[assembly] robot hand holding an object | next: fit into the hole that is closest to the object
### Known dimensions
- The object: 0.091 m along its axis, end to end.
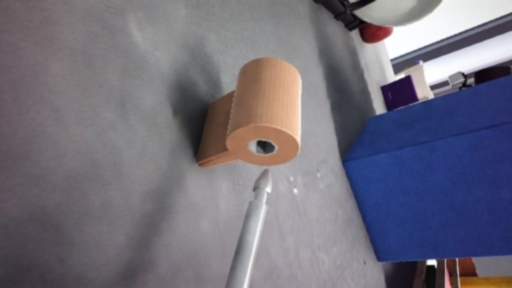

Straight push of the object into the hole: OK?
No. Tilt the object's tail end 8° right and 10° away from the camera, pivoting on its leading end. Move the object 2.7 mm left and 1.7 mm toward the camera. Then push it straight in.

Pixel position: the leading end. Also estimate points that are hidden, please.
[266, 170]

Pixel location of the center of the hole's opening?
[262, 147]

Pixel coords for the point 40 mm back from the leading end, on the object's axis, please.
[242, 264]

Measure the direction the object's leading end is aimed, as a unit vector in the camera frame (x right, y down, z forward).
[0.22, -0.70, 0.68]

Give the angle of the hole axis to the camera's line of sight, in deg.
57°

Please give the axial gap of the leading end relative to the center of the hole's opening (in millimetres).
10.0 mm

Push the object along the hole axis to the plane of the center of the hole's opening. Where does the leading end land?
[268, 150]

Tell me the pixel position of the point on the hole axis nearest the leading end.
[260, 167]
